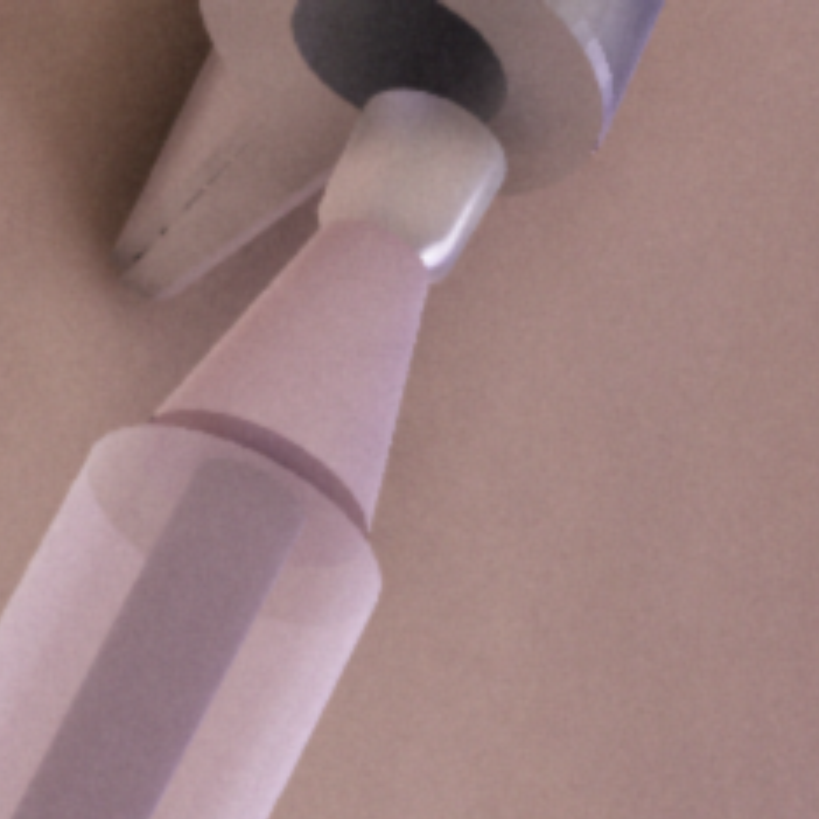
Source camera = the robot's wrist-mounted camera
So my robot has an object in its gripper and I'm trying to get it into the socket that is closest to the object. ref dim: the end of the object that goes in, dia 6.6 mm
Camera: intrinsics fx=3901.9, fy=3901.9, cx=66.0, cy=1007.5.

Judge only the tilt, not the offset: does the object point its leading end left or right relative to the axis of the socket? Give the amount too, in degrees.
2 deg right

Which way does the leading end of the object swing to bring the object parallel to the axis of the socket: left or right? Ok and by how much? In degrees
2 deg left

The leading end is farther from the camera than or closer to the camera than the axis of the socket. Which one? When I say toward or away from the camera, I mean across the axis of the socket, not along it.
Farther

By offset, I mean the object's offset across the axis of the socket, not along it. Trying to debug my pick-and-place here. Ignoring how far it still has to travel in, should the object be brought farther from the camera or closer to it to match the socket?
Closer

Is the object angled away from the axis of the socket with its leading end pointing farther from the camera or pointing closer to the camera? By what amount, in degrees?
1 deg farther

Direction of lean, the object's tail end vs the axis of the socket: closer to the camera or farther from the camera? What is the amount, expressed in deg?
1 deg closer

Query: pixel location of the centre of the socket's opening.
(398, 57)

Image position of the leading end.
(433, 144)

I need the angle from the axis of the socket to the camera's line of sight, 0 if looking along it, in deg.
57

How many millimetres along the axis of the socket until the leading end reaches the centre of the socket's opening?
1.1 mm

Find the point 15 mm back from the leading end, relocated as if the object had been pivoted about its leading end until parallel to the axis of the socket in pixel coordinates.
(262, 515)

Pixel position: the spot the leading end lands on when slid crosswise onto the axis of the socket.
(386, 83)

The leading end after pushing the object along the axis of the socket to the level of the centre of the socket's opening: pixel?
(445, 118)
